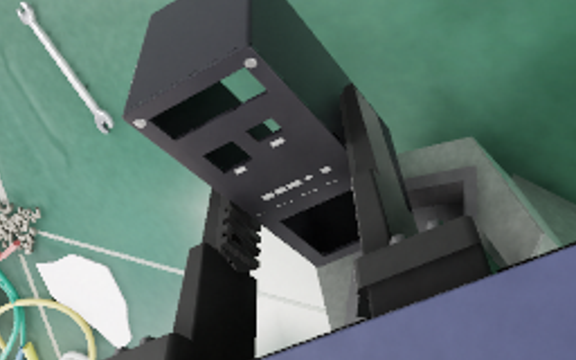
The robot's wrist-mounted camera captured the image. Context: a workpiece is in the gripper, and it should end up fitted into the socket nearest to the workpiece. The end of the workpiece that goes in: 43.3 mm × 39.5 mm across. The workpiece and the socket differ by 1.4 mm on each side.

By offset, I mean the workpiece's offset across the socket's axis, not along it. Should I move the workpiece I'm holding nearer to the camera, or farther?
I should move it nearer.
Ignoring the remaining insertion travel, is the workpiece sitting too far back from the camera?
Yes.
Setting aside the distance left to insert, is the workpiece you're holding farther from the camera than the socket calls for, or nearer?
Farther
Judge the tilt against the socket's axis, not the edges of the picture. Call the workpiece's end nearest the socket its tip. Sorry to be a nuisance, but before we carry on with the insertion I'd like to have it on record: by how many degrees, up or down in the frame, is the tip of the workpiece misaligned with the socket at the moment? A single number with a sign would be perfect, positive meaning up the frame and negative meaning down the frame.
-4°
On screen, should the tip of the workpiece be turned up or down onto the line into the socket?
up
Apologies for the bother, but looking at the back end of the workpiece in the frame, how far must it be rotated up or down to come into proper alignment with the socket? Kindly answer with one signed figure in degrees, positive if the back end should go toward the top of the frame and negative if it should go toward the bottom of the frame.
-4°
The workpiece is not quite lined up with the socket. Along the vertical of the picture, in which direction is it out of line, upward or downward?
Upward
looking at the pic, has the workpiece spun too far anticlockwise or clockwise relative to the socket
anticlockwise
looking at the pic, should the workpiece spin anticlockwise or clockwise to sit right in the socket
clockwise
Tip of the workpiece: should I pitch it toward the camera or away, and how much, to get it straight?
Toward, 7°
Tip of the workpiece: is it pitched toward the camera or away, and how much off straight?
Away, 7°
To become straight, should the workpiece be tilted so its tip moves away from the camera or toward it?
It should be tilted so its tip moves toward the camera.
